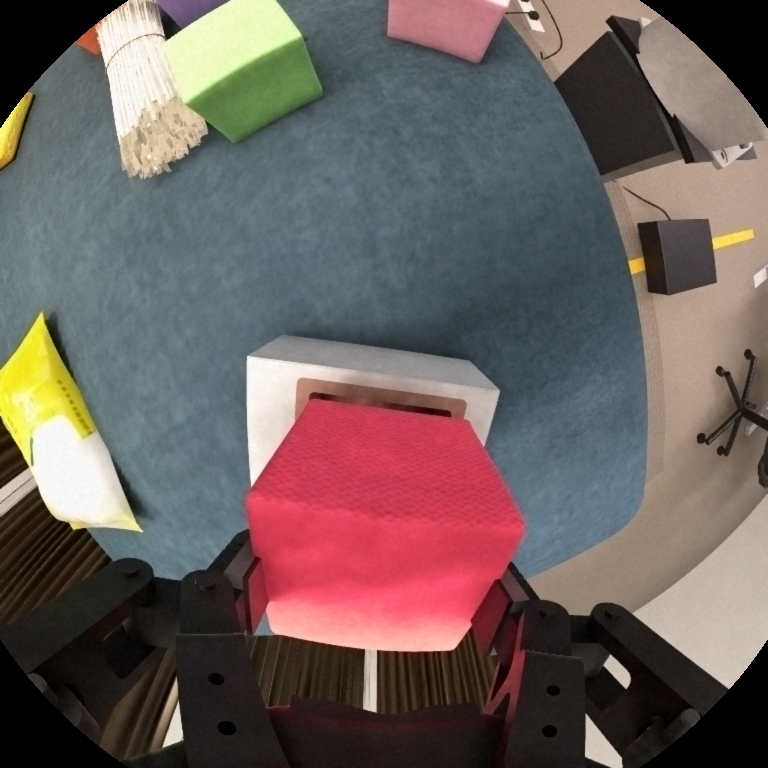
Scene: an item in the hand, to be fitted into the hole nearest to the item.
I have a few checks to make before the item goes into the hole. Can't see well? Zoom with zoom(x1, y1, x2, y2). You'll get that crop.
zoom(210, 270, 560, 620)
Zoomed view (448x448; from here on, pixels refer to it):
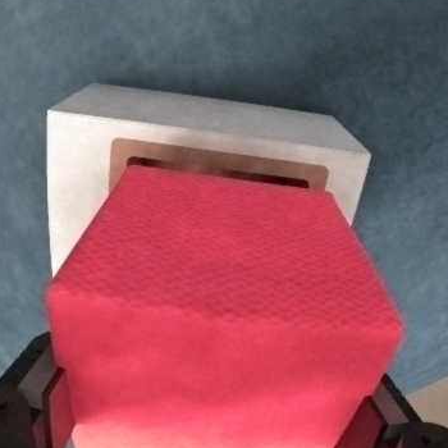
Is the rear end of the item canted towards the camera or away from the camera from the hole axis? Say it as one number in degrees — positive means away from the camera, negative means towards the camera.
-1
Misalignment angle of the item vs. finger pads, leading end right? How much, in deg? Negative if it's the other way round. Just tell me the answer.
0
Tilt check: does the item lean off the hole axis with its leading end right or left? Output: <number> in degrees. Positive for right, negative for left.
1
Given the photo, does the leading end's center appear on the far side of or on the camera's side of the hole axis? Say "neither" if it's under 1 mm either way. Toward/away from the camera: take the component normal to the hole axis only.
camera's side
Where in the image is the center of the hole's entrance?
(207, 248)
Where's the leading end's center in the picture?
(217, 264)
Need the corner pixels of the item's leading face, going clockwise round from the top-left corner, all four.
(128, 162), (332, 190), (289, 339), (122, 319)
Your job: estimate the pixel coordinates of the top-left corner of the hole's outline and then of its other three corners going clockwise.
(126, 155), (311, 179), (274, 318), (120, 300)
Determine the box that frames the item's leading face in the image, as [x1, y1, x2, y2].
[122, 162, 332, 339]
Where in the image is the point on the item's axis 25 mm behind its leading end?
(216, 308)
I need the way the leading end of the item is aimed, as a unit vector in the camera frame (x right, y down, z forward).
[0.01, -0.30, 0.95]
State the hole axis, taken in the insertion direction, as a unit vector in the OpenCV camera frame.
[-0.01, -0.32, 0.95]
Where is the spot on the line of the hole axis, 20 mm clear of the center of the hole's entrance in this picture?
(206, 276)
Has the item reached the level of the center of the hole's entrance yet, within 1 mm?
no
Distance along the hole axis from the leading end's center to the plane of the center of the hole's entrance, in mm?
20.0 mm
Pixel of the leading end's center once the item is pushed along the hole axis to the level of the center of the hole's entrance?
(218, 236)
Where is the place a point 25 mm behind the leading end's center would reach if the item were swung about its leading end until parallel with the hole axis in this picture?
(217, 309)
